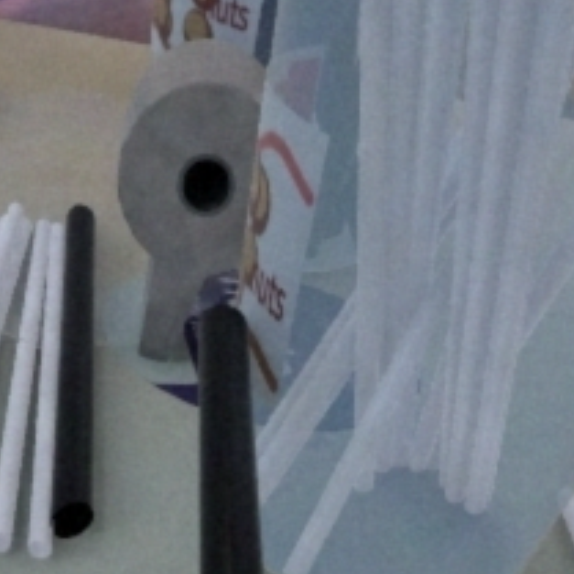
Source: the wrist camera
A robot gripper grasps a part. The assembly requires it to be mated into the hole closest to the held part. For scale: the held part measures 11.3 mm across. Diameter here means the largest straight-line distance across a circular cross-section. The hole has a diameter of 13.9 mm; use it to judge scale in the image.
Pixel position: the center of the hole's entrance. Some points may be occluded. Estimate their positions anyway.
[206, 186]
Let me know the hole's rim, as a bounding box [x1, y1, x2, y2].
[182, 159, 229, 211]
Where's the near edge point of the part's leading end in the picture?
[222, 304]
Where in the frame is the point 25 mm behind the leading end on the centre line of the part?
[225, 386]
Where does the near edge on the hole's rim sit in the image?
[205, 159]
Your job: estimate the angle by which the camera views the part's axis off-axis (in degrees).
27
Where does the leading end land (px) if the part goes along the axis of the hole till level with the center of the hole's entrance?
[217, 184]
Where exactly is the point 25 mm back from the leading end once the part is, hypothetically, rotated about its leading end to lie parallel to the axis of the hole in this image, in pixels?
[225, 382]
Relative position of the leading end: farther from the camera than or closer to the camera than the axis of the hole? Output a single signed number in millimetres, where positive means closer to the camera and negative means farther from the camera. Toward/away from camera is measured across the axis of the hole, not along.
+0.2
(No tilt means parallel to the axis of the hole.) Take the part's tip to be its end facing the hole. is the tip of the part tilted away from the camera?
no
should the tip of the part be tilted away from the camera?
yes
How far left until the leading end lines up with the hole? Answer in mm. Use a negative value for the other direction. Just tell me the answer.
+3.4
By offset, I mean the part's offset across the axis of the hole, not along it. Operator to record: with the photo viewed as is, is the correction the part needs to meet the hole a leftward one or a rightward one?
Leftward
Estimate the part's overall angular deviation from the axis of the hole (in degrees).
2
